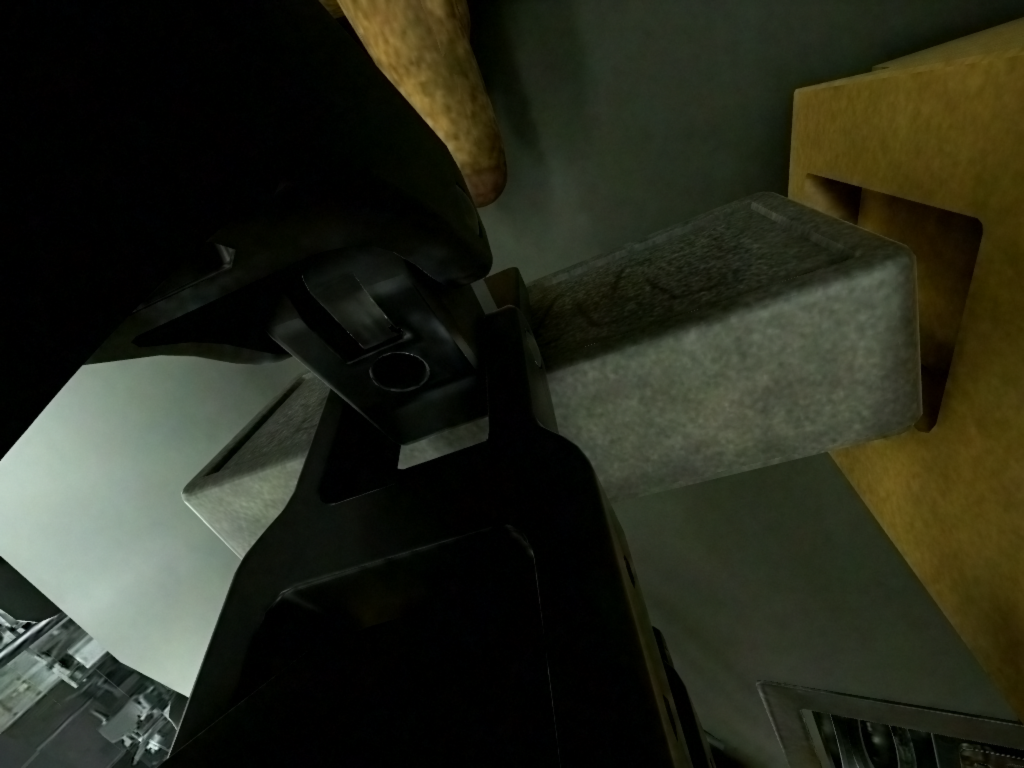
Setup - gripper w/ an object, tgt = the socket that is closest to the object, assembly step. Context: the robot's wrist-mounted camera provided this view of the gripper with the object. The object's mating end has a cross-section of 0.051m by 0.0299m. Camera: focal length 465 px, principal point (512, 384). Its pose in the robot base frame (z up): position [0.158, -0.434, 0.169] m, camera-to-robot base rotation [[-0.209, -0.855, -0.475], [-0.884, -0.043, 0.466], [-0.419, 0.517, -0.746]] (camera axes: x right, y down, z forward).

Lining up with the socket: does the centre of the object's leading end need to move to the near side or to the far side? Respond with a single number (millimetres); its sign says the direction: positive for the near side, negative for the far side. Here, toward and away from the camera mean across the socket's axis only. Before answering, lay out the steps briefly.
Leading end at (835, 286), socket at (856, 283)
Gap along the axis ≈ 5.8 mm
Pushed straight in, it lands at (873, 281)
Its miss has a component of 17.0 px to the near side
Scale that way ≈ 2.9 px/mm
Offset = 17.0 / 2.9 = 5.9 mm
Answer: -5.9
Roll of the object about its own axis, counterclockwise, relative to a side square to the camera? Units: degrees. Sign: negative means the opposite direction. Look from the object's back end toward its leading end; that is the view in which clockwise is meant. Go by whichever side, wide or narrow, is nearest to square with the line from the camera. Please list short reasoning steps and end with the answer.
Across its leading end, its midline runs from (825, 206) to (844, 355)
Square to the camera, that would run from (809, 208) to (862, 364)
So it's rolled about 27° clockwise
Answer: -27
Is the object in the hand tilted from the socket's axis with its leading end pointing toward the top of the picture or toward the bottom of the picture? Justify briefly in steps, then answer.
Leading end at (835, 286)
50 mm back along its center line: (568, 374)
If it were straight, that would be at (556, 324)
The difference has a component of 51.2 px toward the bottom of the picture
At about 4.89 px/mm, that's 51.2 / 4.89 = 10.5 mm
Its back end leans asin(10.5 / 50) = 12° that way, so its leading end points toward the top of the picture
Answer: Up
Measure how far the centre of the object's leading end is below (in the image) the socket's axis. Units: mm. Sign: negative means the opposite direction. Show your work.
Leading end at (835, 286), socket at (856, 283)
Gap along the axis ≈ 5.8 mm
Pushed straight in, it lands at (873, 281)
Its miss has a component of 0.0 px toward the top of the picture
Scale that way ≈ 5.61 px/mm
Offset = 0.0 / 5.61 = 0.0 mm
Answer: 0.0
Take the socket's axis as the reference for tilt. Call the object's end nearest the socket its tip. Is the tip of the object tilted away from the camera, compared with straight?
No
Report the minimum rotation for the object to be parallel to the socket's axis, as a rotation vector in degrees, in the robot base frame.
[-3, 3, -11]
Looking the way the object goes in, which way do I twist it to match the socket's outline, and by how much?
Counterclockwise, 2°
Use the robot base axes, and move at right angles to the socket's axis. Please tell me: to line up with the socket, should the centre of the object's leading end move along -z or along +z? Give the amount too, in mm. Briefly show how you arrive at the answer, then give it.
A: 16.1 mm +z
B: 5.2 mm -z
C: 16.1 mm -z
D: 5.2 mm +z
Move toward the bottom of the picture ≈ 0.0 mm, along [-0.92, -0.11, 0.37]
Move to the far side ≈ 5.9 mm, along [-0.39, 0.27, -0.88]
z: 0.0 × 0.37 + 5.9 × -0.88 = -5.2 mm
Answer: B
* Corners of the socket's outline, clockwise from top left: (805, 172), (987, 212), (930, 445), (795, 316)
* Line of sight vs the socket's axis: 66°
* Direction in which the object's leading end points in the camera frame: [0.91, -0.31, -0.28]
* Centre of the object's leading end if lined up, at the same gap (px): (821, 288)
